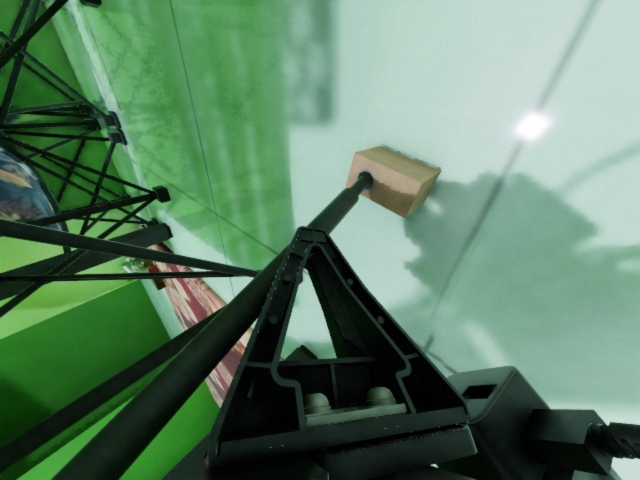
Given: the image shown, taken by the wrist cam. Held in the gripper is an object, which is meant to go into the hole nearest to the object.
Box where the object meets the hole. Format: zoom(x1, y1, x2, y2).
zoom(300, 130, 400, 230)
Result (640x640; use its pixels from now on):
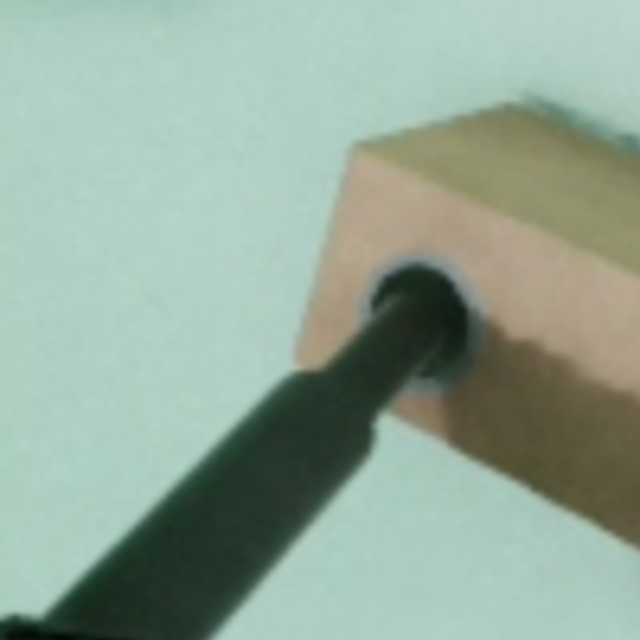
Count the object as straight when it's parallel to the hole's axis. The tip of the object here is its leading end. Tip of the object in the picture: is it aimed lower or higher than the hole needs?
higher
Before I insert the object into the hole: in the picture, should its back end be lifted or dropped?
Lifted
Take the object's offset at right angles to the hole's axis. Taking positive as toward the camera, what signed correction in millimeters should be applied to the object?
-2 mm
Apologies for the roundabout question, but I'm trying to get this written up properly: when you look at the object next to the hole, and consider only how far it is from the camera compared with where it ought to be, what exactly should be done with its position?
Move it farther from the camera
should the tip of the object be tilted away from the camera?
no
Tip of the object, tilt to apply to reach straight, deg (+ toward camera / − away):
2°
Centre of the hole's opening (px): (418, 322)
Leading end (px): (414, 323)
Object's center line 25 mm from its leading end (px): (312, 432)
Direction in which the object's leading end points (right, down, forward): [0.52, -0.58, 0.63]
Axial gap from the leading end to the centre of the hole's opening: 3 mm
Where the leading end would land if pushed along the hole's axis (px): (429, 316)
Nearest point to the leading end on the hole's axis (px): (402, 329)
